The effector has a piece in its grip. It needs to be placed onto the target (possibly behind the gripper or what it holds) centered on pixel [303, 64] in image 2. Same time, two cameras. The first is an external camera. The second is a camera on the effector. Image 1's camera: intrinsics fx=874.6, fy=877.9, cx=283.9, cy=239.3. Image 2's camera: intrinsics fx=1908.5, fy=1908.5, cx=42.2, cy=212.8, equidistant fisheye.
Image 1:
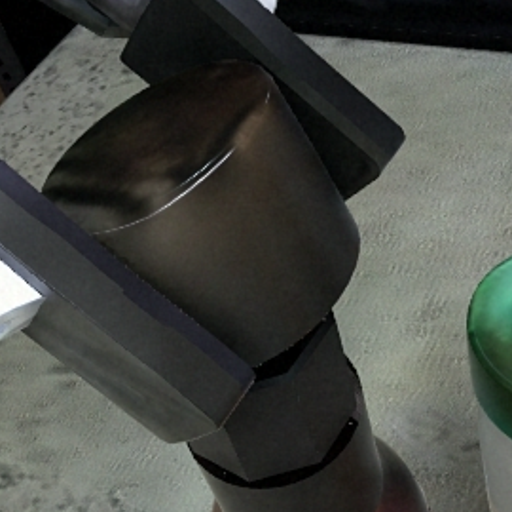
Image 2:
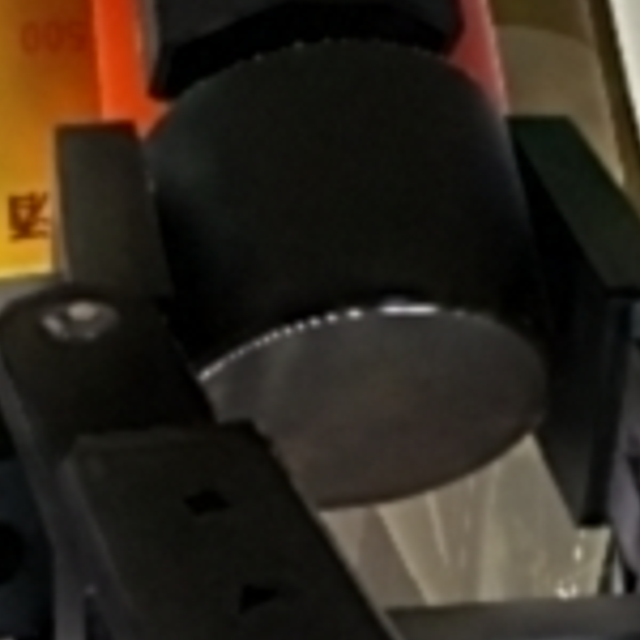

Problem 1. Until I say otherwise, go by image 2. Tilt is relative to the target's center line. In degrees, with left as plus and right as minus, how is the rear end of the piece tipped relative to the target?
-2°
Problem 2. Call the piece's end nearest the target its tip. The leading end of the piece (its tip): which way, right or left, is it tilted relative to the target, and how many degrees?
Left, 2°
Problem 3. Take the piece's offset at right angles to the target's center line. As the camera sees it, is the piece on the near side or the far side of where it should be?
the far side
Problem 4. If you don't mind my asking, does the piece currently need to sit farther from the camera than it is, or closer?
closer
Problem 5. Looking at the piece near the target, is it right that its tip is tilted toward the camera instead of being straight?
No
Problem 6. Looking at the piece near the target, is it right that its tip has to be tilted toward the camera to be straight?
Yes
